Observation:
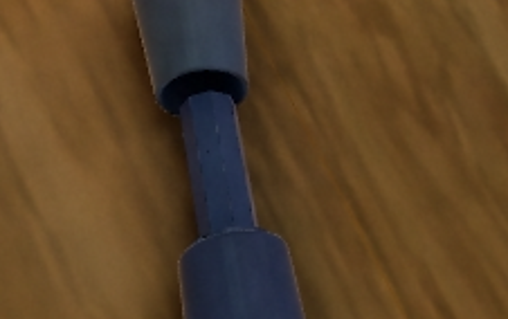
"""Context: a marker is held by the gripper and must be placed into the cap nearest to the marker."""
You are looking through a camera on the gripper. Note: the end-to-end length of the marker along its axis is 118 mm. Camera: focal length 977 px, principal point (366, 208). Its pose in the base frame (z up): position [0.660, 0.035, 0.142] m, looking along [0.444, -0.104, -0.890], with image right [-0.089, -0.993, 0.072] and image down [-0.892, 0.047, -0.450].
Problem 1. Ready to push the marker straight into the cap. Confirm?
Yes. It's lined up and straight, so slide it straight in.
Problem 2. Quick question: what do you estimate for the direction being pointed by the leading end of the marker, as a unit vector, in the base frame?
[0.99, 0.13, -0.01]
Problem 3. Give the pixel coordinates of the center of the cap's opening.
(202, 94)
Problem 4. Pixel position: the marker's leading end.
(207, 107)
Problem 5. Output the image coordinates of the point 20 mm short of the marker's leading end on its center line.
(226, 216)
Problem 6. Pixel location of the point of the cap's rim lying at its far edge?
(206, 116)
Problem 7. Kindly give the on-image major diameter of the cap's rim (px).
84
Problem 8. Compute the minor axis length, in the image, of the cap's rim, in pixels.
46
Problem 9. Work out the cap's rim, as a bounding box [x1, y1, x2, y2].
[160, 70, 244, 117]
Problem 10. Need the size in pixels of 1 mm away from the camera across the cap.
3.5
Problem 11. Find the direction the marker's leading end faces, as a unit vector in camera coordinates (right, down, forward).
[-0.21, -0.87, 0.44]
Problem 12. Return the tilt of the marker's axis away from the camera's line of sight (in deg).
56
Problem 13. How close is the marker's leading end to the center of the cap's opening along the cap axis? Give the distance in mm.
1.5 mm
